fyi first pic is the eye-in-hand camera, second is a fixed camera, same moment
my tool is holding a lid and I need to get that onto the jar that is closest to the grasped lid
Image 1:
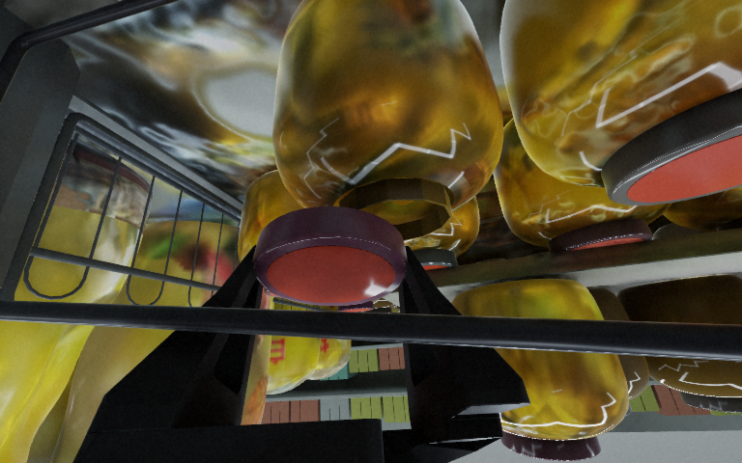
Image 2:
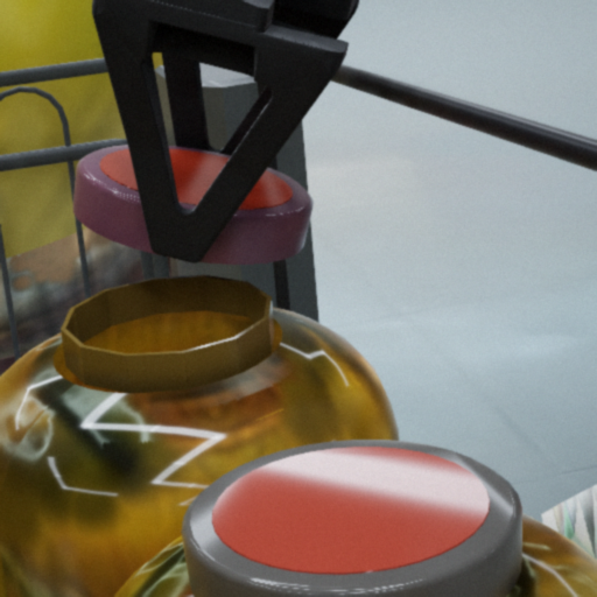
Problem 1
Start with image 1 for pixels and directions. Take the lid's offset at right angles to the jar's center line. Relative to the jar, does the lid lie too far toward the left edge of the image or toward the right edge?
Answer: It lies too far toward the left edge.
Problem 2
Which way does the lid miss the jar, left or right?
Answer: left
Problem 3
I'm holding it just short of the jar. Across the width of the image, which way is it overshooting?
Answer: To the left.
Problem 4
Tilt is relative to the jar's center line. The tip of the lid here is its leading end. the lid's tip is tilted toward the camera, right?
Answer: no
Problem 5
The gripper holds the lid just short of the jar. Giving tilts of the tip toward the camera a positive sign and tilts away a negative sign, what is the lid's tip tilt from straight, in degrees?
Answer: -14°
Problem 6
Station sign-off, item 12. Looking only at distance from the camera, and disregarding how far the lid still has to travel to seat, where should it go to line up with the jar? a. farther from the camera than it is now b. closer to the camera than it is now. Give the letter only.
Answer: a
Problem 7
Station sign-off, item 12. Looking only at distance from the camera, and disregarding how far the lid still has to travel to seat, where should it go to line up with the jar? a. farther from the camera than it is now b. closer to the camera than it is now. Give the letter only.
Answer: a
